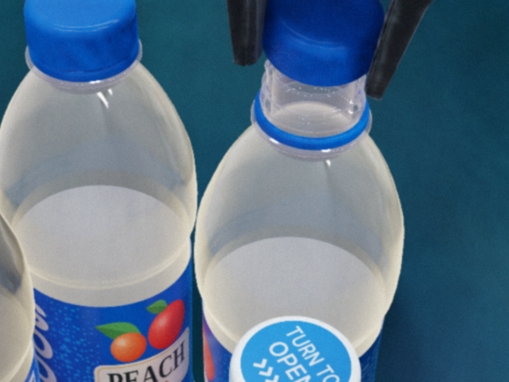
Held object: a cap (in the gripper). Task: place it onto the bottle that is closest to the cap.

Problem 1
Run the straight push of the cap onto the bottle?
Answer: No. Tilt the cap's upper end 3 degrees left and 11 degrees farther from the camera, pivoting on its leading end. Move the cap 5 mm closer to the camera. Then slide it straight on.
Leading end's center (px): (320, 42)
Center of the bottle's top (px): (315, 67)
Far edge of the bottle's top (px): (317, 39)
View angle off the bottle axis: 54 degrees
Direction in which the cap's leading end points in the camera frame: [-0.07, 0.57, 0.82]
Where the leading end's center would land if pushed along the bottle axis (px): (319, 55)
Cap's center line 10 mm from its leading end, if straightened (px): (323, 9)
